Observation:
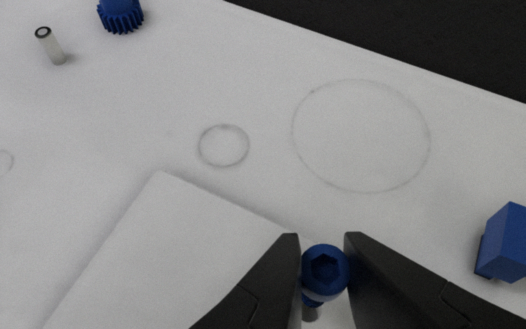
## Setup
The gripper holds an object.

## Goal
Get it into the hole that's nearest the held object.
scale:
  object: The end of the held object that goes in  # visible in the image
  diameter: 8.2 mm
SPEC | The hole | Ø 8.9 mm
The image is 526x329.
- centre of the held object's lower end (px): (312, 293)
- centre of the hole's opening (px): (308, 307)
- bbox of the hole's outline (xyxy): [295, 294, 322, 321]
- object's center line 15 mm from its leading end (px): (318, 281)
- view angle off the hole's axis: 12°
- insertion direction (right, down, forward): [0.01, 0.50, 0.87]
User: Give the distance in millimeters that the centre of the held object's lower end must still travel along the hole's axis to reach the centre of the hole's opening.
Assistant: Can't tell exactly when looking along the axis: roughly 10 to 26 mm. A look from the side would settle it.
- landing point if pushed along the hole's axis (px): (308, 305)
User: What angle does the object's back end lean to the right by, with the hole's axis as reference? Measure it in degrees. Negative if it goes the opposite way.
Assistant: 1
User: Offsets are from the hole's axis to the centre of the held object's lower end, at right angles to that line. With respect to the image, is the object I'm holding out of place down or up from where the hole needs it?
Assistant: up
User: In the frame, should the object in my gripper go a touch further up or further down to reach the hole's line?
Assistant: down
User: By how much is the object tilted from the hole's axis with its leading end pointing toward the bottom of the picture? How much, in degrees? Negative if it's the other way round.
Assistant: -1
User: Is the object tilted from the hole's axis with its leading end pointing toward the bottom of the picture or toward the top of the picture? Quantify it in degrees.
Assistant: 1° up
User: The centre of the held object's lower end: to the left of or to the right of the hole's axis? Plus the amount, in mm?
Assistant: 0.0 mm
